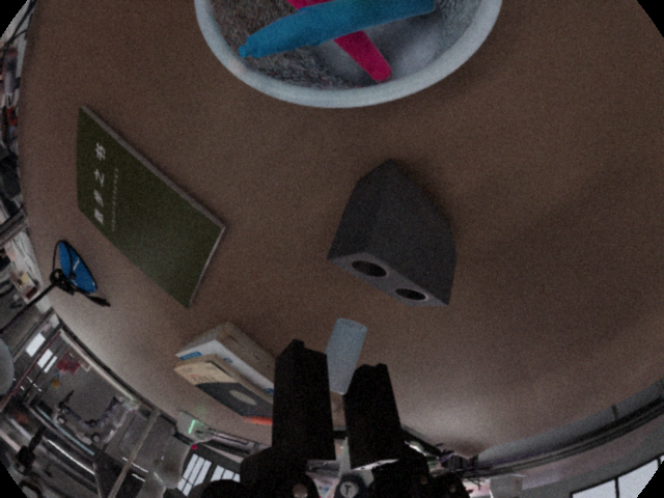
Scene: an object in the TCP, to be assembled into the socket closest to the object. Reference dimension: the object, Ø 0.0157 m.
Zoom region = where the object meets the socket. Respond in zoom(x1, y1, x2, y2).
zoom(250, 240, 470, 460)
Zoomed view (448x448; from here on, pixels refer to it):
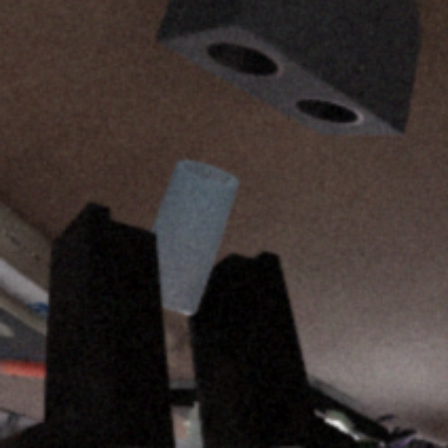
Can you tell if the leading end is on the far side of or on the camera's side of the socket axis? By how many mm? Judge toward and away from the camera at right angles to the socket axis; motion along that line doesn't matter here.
9 mm to the far side
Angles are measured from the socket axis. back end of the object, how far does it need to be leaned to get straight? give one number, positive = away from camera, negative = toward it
+6°
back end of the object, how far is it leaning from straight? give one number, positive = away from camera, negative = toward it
-6°
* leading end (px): (207,173)
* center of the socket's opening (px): (242,60)
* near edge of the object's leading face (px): (209,165)
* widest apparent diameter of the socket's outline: 75 px
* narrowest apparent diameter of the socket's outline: 26 px
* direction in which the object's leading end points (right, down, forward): [0.33, -0.82, 0.46]
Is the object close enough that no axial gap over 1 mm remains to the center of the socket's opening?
no
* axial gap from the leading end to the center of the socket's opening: 26 mm
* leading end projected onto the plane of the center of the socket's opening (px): (239,71)
